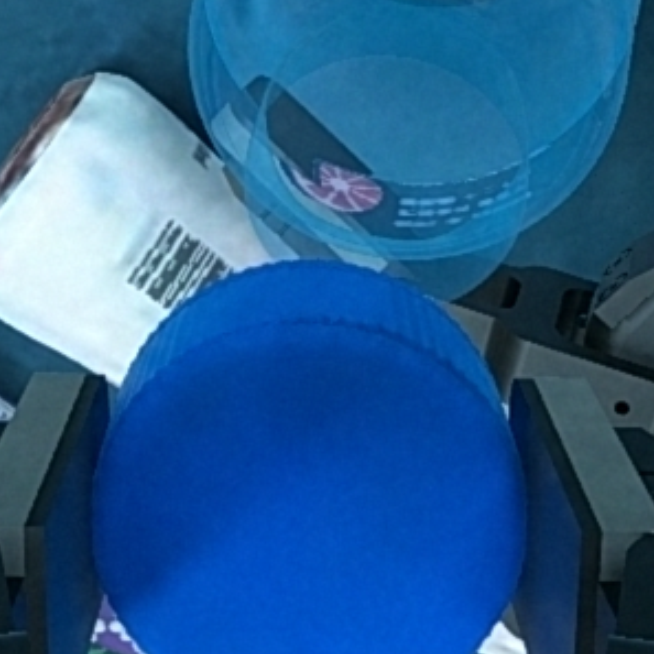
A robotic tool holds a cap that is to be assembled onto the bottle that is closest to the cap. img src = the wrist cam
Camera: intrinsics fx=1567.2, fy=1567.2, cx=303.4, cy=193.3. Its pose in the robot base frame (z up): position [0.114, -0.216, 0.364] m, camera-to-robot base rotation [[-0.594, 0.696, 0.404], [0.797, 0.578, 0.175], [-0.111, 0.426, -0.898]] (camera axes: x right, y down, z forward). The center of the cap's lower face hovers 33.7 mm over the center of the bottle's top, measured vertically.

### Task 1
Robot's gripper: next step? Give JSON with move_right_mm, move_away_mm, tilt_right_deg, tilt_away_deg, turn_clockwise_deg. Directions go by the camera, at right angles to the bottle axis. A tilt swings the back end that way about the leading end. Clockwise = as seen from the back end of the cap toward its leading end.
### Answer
{"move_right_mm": 3.3, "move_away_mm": -14.4, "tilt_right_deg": -5, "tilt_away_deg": 13, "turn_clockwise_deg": 0}
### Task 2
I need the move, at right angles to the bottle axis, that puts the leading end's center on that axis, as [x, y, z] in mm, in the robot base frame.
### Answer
[-14.2, -4.1, 0.0]
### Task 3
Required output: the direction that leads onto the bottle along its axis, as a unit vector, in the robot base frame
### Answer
[0.00, 0.00, -1.00]
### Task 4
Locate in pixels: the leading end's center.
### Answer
[308, 448]
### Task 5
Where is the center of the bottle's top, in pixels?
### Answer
[383, 190]
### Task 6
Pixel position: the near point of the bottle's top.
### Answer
[407, 56]
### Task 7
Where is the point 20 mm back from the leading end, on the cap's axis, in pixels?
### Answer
[309, 532]
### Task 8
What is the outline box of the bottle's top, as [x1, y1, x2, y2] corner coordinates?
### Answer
[243, 56, 527, 314]
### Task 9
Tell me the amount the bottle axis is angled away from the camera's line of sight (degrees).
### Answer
25°
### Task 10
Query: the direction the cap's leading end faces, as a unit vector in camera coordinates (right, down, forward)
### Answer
[0.00, -0.22, 0.98]
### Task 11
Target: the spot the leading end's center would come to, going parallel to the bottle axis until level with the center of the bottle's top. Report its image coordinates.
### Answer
[338, 290]
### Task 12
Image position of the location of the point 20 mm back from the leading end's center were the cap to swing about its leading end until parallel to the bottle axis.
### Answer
[284, 573]
